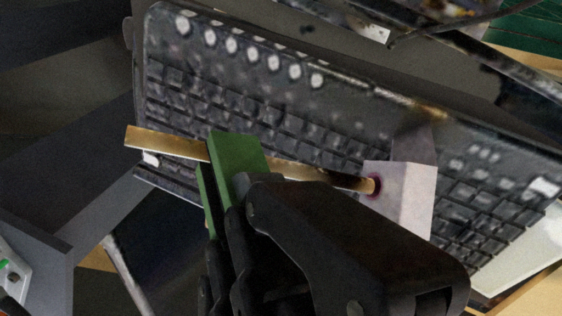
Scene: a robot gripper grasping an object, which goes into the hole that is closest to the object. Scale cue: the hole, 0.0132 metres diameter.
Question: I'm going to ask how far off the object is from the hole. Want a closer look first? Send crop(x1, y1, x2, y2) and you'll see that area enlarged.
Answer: crop(310, 130, 410, 230)
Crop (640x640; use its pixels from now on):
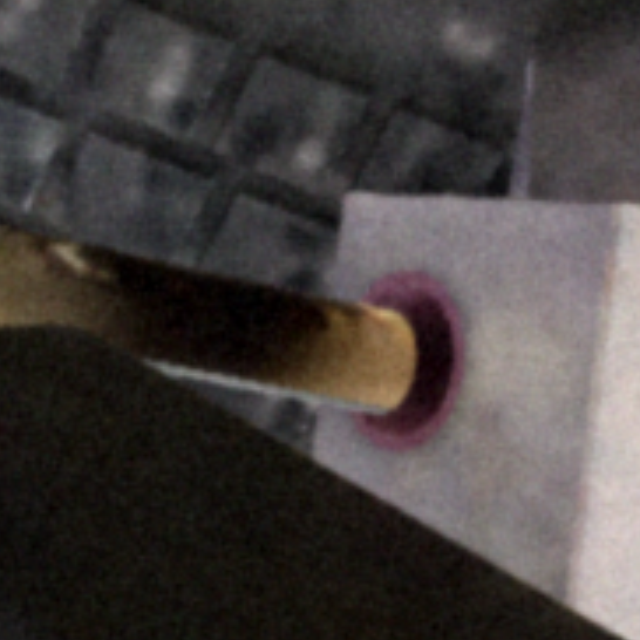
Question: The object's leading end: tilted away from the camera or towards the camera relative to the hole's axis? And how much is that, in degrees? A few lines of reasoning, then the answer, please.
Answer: If it were straight, the object would be seen about 50° from end-on
It's seen about 54° from end-on
Its tail end leans 54 - 50 = 4° away from the camera, so its leading end points towards the camera
Final answer: 4 degrees towards
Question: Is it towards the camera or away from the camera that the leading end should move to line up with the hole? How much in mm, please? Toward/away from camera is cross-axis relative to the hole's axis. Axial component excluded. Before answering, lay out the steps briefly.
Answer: Leading end at (385, 362), hole at (400, 360)
Gap along the axis ≈ 4.1 mm
Pushed straight in, it lands at (422, 367)
Its miss has a component of 22.2 px towards the camera
Scale that way ≈ 7.76 px/mm
Offset = 22.2 / 7.76 = 2.9 mm
Final answer: 2.9 mm away
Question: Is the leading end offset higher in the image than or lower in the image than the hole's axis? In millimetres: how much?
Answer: 0.4 mm lower
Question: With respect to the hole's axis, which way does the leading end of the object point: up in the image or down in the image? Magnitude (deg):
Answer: 4 degrees down
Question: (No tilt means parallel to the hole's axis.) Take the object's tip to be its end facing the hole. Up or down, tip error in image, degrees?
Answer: Down 4°
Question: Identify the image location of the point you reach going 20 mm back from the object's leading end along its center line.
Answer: (185, 321)
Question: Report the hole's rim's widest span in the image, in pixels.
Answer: 152
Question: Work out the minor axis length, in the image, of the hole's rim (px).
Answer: 101
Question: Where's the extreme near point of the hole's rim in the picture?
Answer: (453, 367)
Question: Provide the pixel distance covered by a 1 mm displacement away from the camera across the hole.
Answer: 7.7
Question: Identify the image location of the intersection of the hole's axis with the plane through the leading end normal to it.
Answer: (363, 355)
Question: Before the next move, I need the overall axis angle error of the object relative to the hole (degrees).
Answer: 5
